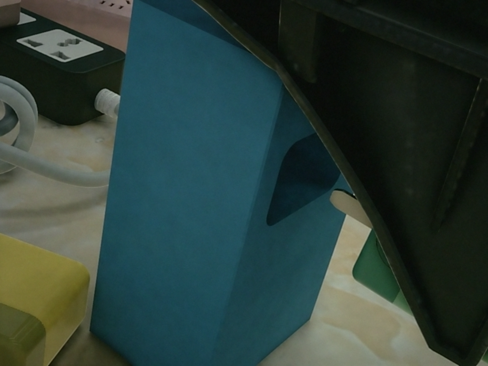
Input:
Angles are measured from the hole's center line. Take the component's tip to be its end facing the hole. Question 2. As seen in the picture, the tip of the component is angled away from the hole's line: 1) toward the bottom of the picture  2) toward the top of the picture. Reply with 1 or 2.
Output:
2
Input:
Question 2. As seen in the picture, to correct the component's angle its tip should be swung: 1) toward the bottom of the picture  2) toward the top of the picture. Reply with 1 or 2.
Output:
1
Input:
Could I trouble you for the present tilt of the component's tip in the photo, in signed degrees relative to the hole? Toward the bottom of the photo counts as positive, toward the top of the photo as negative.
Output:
-2°
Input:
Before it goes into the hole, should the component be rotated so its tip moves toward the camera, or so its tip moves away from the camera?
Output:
It should be rotated so its tip moves away from the camera.
